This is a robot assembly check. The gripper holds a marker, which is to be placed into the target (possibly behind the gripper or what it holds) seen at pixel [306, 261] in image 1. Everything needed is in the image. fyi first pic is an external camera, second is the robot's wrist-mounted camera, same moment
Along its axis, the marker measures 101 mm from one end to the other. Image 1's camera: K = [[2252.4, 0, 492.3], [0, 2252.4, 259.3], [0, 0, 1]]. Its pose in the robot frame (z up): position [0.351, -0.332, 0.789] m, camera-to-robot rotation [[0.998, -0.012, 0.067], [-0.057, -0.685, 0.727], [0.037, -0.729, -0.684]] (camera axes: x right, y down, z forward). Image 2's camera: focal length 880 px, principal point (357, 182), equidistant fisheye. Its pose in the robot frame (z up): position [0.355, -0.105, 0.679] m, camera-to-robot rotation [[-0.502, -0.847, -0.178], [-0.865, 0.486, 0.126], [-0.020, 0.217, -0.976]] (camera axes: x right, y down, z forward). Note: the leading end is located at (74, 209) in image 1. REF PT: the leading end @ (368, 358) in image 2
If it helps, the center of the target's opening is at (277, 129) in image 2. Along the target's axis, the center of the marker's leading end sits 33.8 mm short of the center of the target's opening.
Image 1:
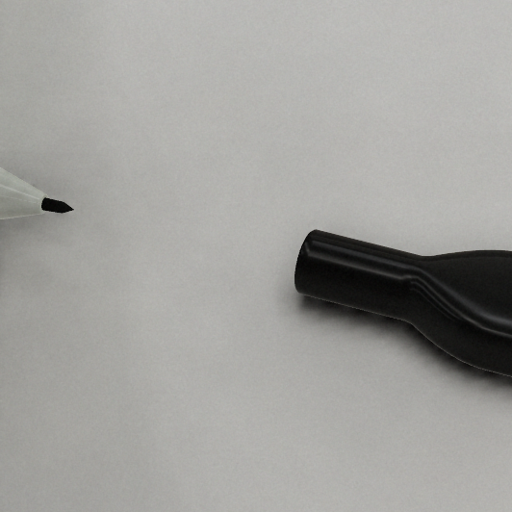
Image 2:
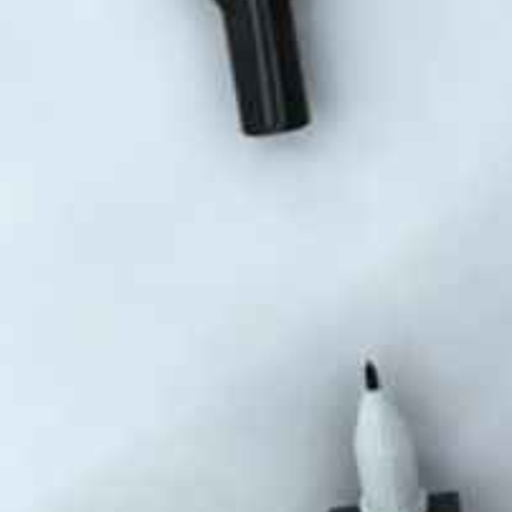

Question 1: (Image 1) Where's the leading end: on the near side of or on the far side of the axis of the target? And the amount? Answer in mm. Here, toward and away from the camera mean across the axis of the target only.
near side, 10.4 mm

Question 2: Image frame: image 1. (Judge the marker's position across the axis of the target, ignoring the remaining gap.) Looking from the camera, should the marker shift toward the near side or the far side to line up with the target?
Far side

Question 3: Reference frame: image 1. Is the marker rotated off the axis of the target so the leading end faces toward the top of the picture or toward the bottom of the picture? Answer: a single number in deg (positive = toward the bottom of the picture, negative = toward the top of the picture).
-3

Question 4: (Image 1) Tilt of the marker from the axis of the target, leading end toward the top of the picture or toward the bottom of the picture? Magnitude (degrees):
up, 3°

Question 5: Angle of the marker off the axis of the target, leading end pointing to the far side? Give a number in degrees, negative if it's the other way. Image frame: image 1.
-3

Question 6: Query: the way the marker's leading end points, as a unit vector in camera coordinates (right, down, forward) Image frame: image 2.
[-0.16, -0.95, -0.28]

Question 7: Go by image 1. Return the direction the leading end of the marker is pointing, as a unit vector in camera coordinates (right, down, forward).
[0.95, 0.18, -0.25]

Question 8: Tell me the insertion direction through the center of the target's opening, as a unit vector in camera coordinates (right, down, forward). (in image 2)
[-0.15, -0.96, -0.22]

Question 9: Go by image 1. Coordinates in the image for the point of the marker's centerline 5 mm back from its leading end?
(44, 204)

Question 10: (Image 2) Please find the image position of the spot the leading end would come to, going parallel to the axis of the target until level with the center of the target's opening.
(330, 128)

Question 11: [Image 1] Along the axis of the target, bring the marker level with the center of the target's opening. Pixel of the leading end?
(284, 262)

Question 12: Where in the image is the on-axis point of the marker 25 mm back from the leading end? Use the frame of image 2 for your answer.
(392, 495)

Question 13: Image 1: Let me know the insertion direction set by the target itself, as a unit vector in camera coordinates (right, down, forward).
[0.95, 0.23, -0.21]
